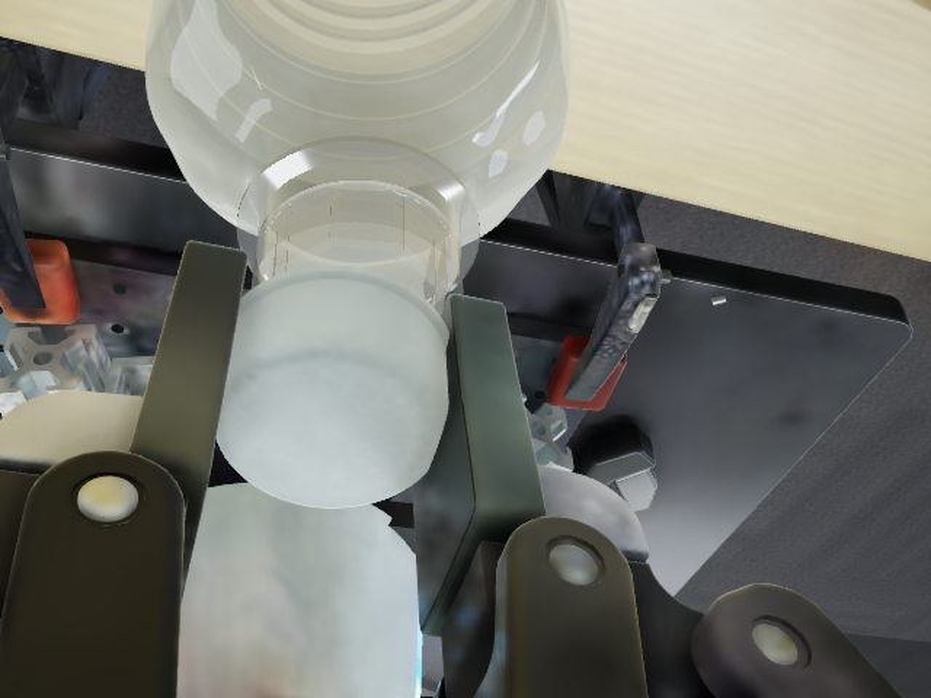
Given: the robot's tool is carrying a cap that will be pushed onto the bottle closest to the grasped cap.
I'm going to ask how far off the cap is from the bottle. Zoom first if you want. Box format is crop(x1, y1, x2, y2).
crop(150, 160, 480, 490)
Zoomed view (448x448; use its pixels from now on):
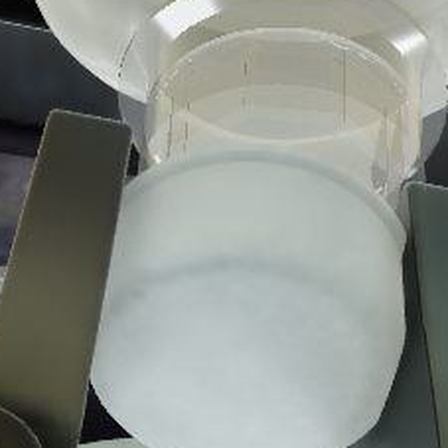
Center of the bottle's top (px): [282, 194]
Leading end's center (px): [252, 276]
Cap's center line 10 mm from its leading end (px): [248, 351]
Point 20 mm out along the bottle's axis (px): [278, 380]
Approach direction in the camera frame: [-0.06, -0.76, 0.65]
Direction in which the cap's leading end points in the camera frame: [-0.07, -0.61, 0.79]
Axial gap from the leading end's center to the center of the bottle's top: 4.0 mm
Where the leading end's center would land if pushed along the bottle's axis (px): [254, 243]
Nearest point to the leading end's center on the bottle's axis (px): [281, 227]
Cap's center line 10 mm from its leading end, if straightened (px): [248, 367]
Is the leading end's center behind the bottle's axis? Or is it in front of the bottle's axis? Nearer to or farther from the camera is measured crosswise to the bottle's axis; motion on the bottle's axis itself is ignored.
Behind
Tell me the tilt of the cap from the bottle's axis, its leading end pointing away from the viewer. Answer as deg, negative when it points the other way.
11
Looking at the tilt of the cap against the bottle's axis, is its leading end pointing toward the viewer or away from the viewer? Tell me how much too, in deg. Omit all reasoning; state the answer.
11° away
